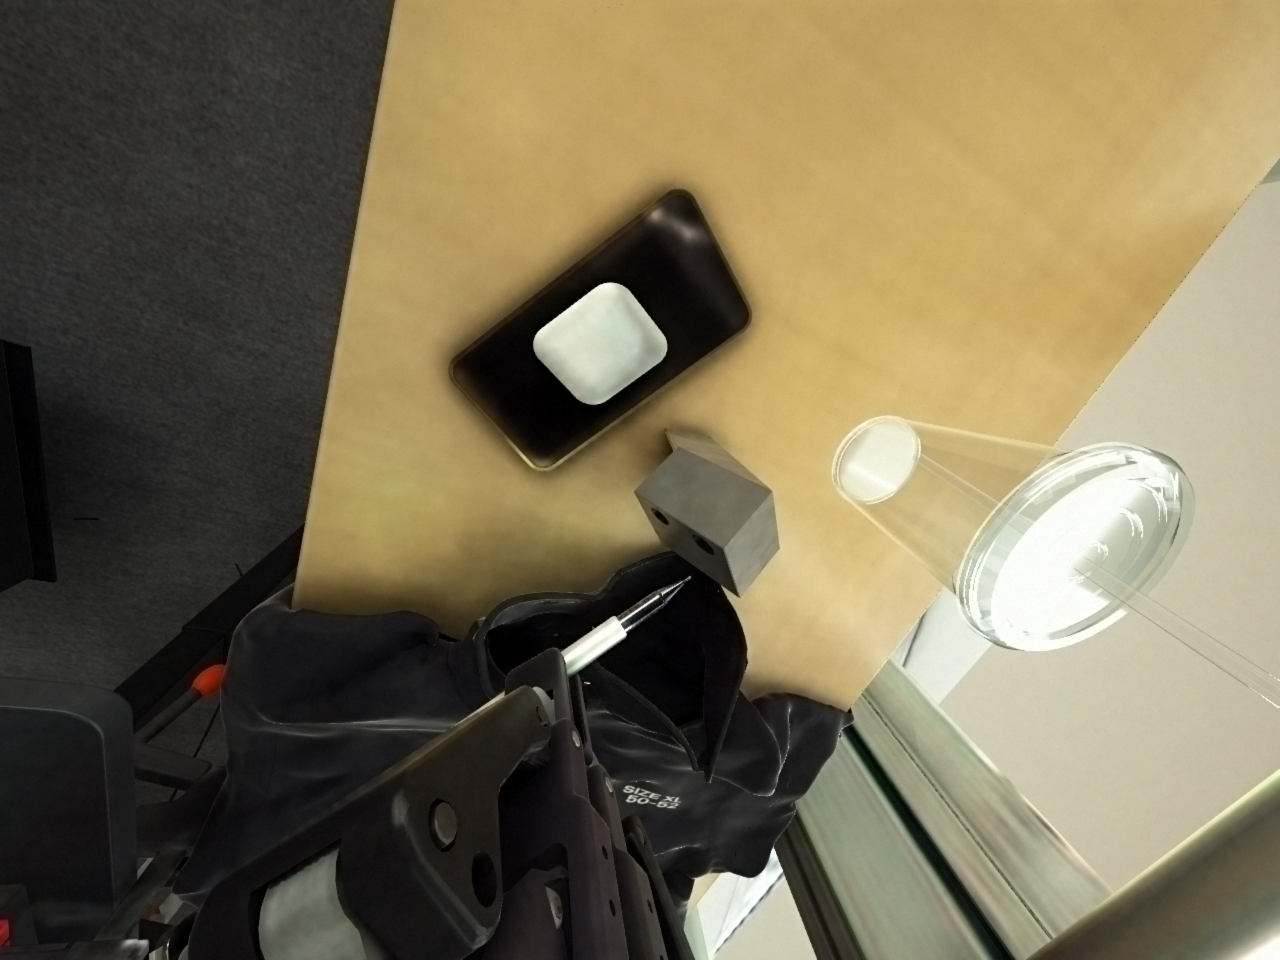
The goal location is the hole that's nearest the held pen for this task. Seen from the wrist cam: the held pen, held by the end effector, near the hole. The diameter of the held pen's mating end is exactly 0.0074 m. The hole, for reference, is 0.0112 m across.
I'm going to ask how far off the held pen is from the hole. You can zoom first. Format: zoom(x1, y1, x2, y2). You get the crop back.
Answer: zoom(600, 510, 770, 680)
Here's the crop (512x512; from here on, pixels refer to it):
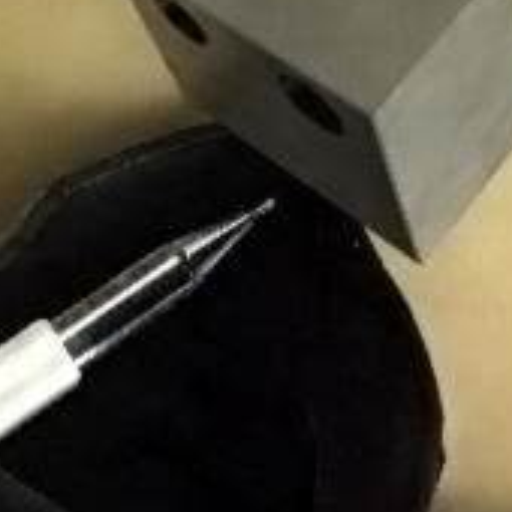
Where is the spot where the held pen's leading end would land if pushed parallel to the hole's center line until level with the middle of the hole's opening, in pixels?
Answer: (343, 119)
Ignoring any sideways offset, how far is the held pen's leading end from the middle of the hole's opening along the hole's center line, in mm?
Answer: 15.6 mm
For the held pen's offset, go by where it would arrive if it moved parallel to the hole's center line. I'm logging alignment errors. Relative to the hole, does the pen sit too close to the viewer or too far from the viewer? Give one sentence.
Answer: It sits too close to the viewer.
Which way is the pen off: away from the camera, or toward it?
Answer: toward
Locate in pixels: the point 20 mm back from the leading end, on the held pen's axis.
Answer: (153, 285)
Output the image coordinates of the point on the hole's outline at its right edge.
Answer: (340, 131)
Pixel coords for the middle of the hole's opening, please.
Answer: (310, 104)
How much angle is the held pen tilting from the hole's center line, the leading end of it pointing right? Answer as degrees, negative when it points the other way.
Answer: 13
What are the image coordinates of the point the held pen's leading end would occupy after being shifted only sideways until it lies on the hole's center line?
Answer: (242, 183)
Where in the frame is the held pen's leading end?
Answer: (272, 201)
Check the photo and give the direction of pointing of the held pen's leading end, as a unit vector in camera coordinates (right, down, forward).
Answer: [0.83, -0.51, 0.23]
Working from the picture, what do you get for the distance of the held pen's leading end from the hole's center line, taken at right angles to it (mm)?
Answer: 7.1 mm
